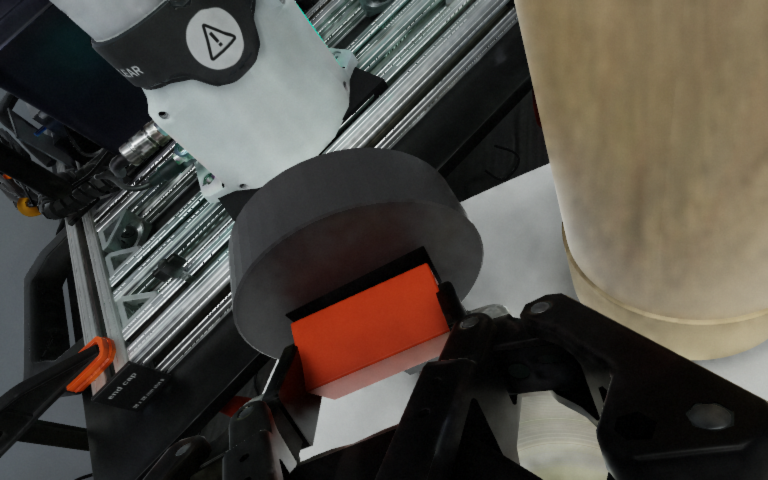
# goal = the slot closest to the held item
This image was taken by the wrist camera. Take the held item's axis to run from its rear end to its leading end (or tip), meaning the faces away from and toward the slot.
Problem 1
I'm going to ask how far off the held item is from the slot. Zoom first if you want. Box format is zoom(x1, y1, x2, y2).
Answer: zoom(280, 160, 530, 410)
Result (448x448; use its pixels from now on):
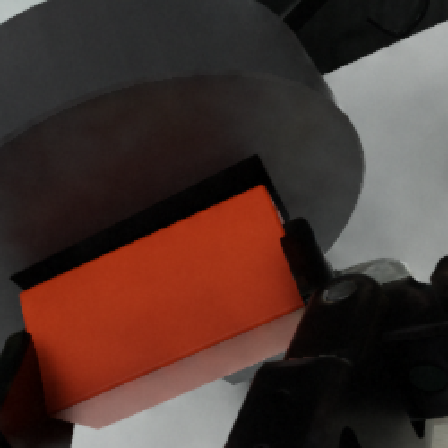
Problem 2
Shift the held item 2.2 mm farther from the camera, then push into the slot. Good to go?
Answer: No. Swing the held item's rear end 10° closer to the camera, pivoting on its leading end. Then make that move, and push it straight in.
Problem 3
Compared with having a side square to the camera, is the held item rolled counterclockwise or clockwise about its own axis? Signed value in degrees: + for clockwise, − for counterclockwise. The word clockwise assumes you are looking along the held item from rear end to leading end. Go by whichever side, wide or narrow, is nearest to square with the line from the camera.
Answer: -13
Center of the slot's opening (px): (156, 246)
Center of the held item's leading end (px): (158, 257)
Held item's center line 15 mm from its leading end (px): (177, 317)
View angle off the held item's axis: 66°
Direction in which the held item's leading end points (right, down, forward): [-0.31, -0.80, 0.52]
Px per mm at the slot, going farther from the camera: 2.4
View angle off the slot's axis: 56°
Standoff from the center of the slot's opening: 4.4 mm
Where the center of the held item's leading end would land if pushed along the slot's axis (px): (153, 242)
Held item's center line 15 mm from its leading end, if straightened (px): (176, 312)
